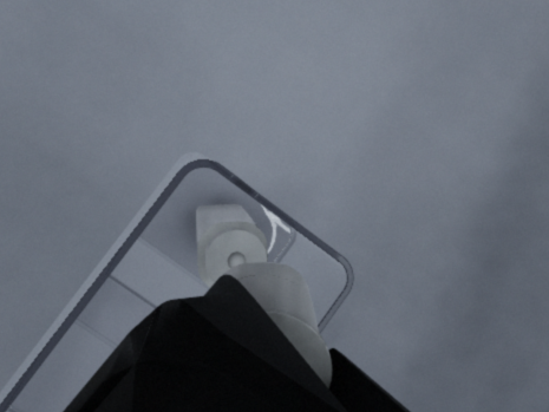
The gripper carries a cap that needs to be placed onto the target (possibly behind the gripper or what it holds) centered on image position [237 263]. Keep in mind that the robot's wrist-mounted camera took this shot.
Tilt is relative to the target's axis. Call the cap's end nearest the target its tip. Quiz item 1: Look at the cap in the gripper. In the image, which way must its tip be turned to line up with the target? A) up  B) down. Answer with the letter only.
B

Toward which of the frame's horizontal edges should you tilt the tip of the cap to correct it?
Toward the bottom edge

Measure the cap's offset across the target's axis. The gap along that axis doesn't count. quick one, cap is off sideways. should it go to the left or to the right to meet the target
to the left

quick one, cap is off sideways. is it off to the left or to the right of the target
to the right

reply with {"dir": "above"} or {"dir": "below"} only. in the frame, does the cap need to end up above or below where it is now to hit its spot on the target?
{"dir": "above"}

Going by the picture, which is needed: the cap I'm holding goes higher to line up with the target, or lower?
higher

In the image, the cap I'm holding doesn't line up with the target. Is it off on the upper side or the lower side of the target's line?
lower

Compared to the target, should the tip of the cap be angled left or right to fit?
Left.
